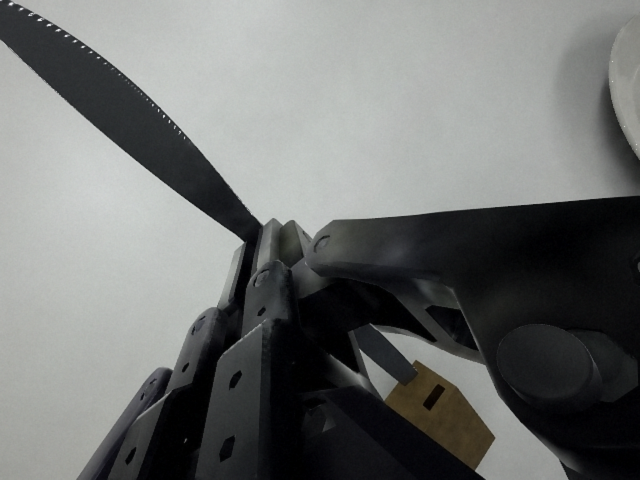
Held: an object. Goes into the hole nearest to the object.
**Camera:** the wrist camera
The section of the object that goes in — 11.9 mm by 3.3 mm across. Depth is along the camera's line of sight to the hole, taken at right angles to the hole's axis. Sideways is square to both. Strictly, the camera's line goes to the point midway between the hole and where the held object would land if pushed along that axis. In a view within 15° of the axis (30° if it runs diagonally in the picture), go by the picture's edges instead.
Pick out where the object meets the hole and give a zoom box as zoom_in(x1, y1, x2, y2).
zoom_in(350, 330, 460, 440)
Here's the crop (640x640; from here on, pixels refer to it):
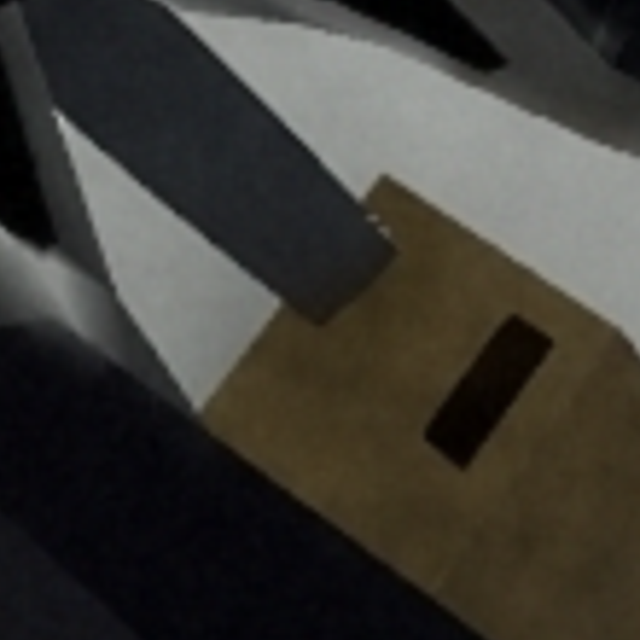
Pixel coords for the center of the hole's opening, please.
(487, 388)
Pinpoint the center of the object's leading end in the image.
(352, 279)
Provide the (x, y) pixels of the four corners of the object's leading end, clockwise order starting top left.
(302, 306), (385, 228), (404, 253), (320, 332)
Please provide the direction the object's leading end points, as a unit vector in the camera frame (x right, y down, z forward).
[0.66, 0.67, 0.35]
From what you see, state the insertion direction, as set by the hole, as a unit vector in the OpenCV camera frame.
[0.58, 0.72, 0.39]
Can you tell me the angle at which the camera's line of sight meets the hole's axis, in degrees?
34°
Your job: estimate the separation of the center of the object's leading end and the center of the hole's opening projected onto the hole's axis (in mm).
12 mm
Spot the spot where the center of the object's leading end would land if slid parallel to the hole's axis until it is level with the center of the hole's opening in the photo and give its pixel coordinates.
(413, 350)
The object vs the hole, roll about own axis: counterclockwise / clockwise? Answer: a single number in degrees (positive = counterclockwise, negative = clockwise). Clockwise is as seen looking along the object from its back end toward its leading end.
-15
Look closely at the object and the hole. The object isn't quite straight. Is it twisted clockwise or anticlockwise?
clockwise
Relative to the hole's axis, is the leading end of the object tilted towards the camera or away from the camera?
towards
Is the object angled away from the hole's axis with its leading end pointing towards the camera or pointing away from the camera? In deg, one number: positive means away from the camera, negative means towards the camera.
-2
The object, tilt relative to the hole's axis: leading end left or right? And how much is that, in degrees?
right, 5°
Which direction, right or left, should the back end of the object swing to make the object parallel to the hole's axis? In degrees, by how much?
right, 5°
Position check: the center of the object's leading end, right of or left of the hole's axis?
left
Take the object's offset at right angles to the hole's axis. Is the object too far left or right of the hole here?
left
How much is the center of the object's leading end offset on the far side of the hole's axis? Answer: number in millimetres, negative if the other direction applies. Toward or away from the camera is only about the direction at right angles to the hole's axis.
7
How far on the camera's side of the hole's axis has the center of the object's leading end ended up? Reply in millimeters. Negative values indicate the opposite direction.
-7
